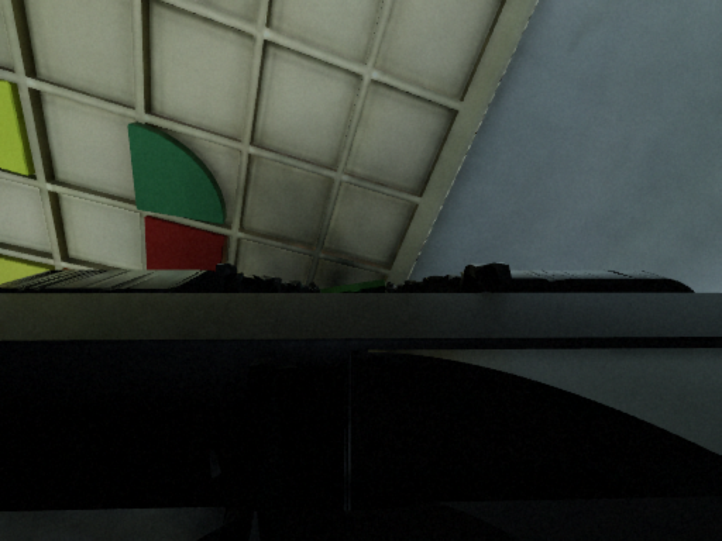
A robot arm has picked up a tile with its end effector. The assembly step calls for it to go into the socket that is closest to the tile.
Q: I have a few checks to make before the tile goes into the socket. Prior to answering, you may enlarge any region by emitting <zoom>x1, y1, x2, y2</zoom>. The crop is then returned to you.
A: <zoom>240, 210, 430, 400</zoom>
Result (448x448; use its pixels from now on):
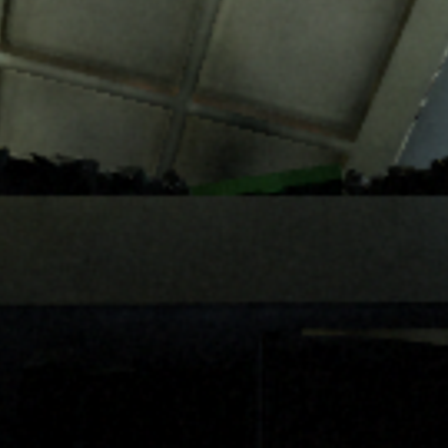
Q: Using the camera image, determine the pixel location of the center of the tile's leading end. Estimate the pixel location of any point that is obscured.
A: [268, 244]
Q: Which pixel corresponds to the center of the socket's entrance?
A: [246, 201]
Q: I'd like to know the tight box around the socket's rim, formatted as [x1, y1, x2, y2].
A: [149, 112, 350, 278]
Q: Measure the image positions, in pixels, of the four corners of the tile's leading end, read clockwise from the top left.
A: [165, 188], [341, 161], [361, 295], [205, 318]
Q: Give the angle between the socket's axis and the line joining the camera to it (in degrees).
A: 35.1°
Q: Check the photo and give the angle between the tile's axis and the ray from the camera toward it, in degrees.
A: 38.0°
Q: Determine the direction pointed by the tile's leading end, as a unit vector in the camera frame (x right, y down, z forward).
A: [-0.03, -0.50, 0.87]
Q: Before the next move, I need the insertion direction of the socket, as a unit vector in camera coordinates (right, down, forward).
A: [-0.03, -0.50, 0.86]
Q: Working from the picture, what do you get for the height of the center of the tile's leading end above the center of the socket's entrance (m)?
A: 0.0131 m
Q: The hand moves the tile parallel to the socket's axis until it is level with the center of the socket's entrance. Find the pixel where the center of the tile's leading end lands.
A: [267, 196]
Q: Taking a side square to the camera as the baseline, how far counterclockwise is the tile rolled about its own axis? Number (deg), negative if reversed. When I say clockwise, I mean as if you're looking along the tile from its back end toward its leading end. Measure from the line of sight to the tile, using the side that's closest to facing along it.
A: 9.8
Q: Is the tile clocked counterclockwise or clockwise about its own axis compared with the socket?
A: Counterclockwise
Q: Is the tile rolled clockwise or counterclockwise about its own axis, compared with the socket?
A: Counterclockwise
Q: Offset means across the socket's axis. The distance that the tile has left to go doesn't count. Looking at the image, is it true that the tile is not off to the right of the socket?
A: No
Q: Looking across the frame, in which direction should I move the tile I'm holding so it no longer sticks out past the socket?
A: To the left.
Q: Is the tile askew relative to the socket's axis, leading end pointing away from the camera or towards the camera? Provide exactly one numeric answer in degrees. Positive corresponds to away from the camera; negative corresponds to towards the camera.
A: 0.6
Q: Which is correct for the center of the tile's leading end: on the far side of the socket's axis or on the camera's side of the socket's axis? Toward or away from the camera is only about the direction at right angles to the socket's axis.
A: Camera's side
